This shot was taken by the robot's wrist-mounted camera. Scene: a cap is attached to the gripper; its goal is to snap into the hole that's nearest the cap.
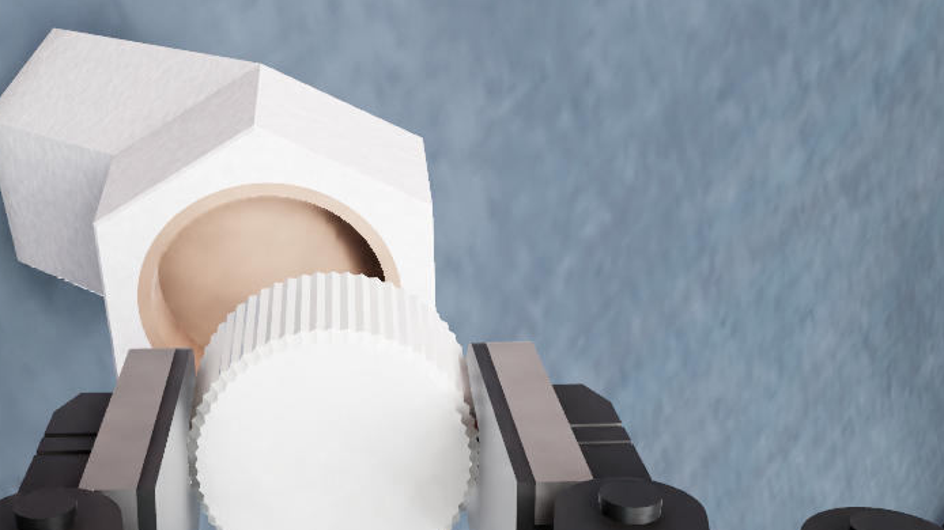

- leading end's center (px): (333,396)
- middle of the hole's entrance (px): (269,301)
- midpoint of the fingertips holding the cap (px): (333,451)
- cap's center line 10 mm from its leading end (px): (333,444)
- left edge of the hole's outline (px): (151,297)
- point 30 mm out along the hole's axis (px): (261,427)
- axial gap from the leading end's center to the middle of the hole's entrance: 39.6 mm
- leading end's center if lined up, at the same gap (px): (258,476)
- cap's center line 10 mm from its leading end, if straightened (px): (334,450)
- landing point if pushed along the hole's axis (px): (332,231)
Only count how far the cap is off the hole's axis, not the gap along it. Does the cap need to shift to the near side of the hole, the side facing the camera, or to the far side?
far
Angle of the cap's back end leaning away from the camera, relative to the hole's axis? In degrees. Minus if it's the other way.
-5
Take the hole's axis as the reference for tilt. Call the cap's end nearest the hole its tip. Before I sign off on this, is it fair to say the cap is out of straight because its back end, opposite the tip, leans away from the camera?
No
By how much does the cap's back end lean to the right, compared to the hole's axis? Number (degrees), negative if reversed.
-1
